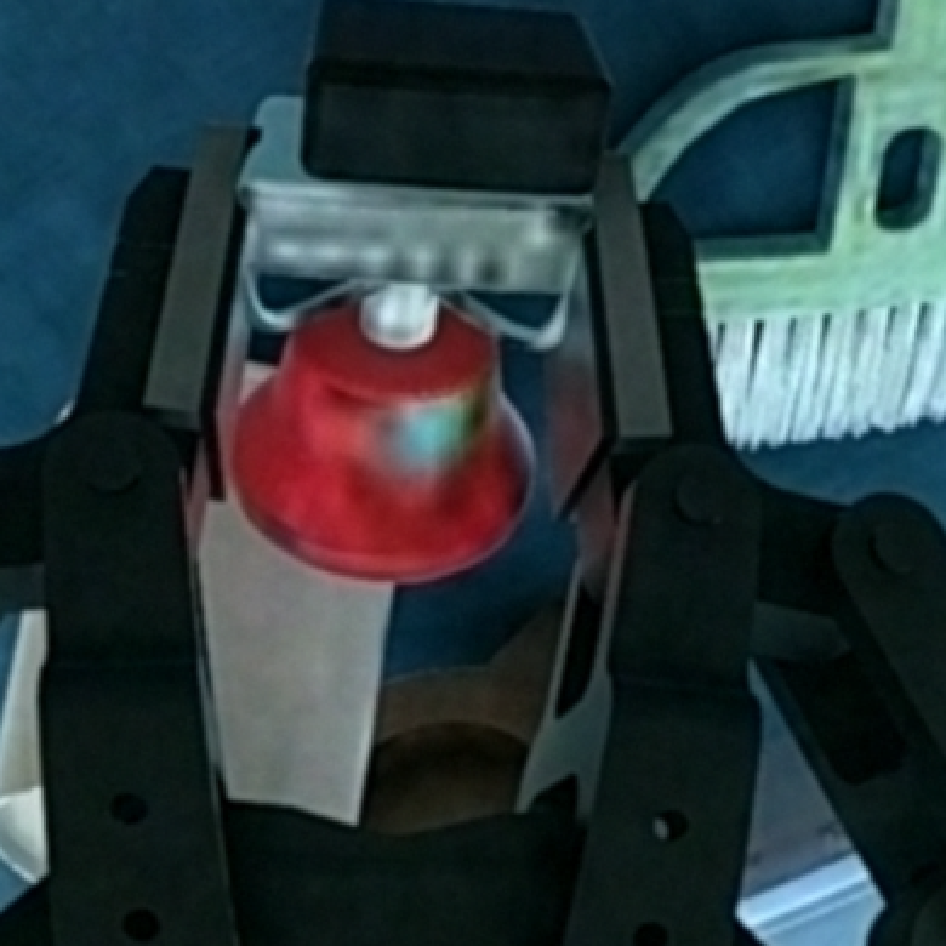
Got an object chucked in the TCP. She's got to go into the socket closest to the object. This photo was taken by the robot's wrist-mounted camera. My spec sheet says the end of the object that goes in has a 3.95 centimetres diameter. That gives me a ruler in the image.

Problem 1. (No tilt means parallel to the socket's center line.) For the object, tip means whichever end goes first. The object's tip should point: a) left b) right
b
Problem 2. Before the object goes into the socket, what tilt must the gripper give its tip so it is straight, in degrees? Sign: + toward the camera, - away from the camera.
+5°
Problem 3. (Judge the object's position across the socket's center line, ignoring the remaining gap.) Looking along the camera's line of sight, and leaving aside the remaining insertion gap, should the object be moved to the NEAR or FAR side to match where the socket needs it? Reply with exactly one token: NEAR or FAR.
FAR
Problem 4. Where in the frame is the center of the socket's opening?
(441, 805)
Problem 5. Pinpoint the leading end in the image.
(377, 478)
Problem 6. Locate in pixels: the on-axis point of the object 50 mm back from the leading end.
(417, 155)
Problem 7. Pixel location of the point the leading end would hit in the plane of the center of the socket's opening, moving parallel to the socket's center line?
(486, 802)
